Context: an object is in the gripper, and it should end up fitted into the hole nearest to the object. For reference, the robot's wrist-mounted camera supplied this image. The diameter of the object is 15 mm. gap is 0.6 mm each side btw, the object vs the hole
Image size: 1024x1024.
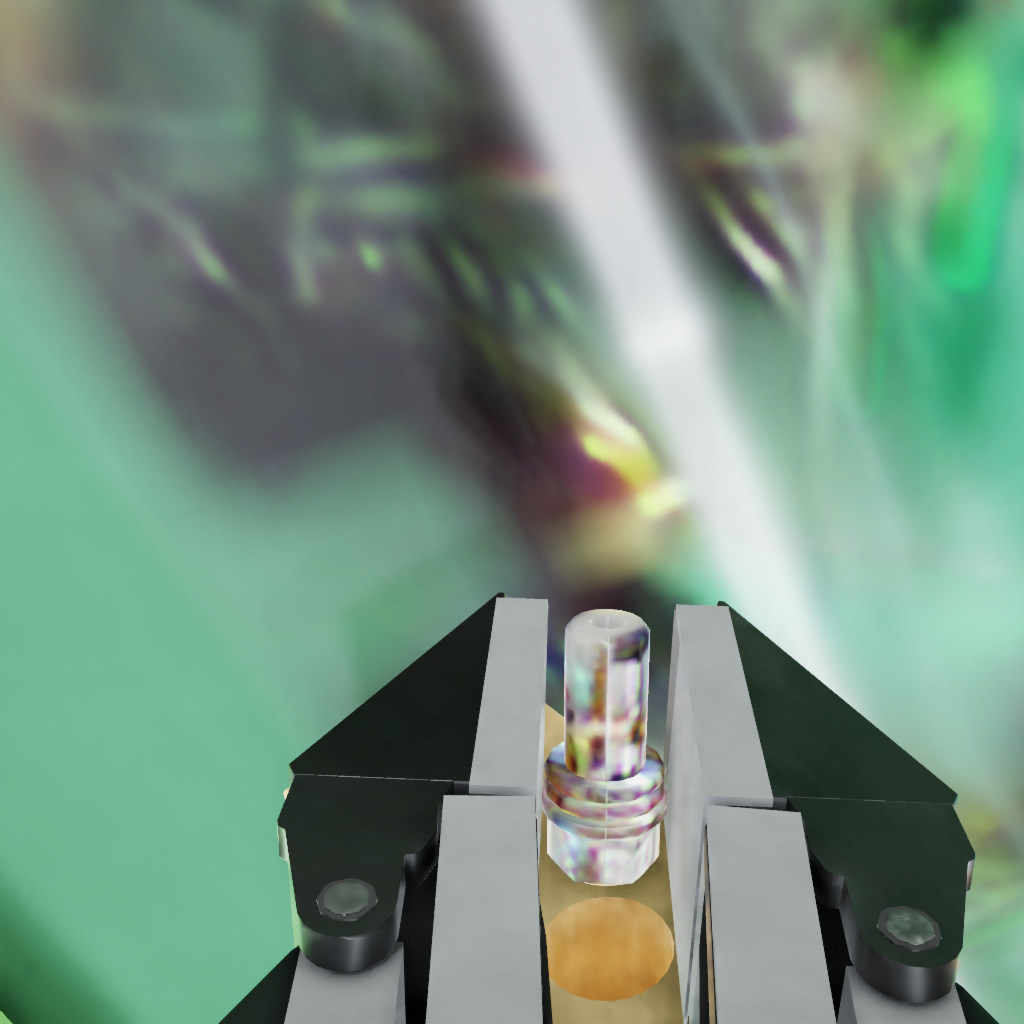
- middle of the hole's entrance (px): (606, 946)
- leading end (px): (602, 859)
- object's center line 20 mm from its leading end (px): (605, 709)
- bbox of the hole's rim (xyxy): [540, 896, 674, 1001]
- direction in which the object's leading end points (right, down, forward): [0.00, 0.96, 0.29]
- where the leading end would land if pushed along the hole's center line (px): (607, 917)
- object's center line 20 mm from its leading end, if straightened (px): (591, 726)

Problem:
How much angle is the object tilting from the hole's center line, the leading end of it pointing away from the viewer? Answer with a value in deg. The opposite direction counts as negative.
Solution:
-10

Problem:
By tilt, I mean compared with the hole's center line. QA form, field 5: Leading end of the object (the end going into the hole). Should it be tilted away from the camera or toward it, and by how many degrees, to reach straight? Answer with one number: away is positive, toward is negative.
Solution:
10°

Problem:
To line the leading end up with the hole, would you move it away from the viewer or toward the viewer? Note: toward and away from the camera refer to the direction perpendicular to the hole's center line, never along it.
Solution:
toward

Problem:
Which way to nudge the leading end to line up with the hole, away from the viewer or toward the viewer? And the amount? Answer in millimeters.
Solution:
toward, 4.6 mm

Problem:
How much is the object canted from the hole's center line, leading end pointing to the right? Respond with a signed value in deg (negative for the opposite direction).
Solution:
-5

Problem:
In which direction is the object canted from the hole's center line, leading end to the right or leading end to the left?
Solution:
left
